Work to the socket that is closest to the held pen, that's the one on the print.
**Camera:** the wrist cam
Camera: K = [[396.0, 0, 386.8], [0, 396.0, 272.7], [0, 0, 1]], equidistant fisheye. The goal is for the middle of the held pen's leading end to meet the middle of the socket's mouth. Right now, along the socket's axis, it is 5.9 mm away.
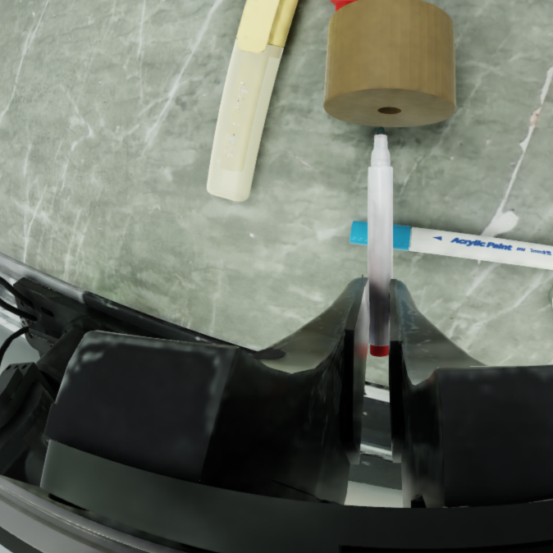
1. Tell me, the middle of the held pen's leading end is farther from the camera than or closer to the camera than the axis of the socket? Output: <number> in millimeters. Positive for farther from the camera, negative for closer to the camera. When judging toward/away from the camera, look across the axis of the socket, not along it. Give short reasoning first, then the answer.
Leading end at x=380, y=126, socket at x=389, y=110
Gap along the axis ≈ 5.9 mm
Pushed straight in, it lands at x=381, y=112
Its miss has a component of 1.7 px farther from the camera
Scale that way ≈ 0.78 px/mm
Offset = 1.7 / 0.78 = 2.2 mm
Final answer: 2.2

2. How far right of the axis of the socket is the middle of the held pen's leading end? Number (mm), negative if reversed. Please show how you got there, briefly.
Leading end at x=380, y=126, socket at x=389, y=110
Gap along the axis ≈ 5.9 mm
Pushed straight in, it lands at x=381, y=112
Its miss has a component of 8.3 px left
Scale that way ≈ 2.68 px/mm
Offset = 8.3 / 2.68 = 3.1 mm
Final answer: -3.1

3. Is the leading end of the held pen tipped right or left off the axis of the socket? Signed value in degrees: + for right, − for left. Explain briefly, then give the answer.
Leading end at x=380, y=126
50 mm back along its center line: x=380, y=259
If it were straight, that would be at x=377, y=259
The difference has a component of 2.4 px right
At about 2.7 px/mm, that's 2.4 / 2.7 = 0.9 mm
Its rear end leans asin(0.9 / 50) = 1° that way, so its leading end points left
Final answer: -1
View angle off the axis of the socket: 72°
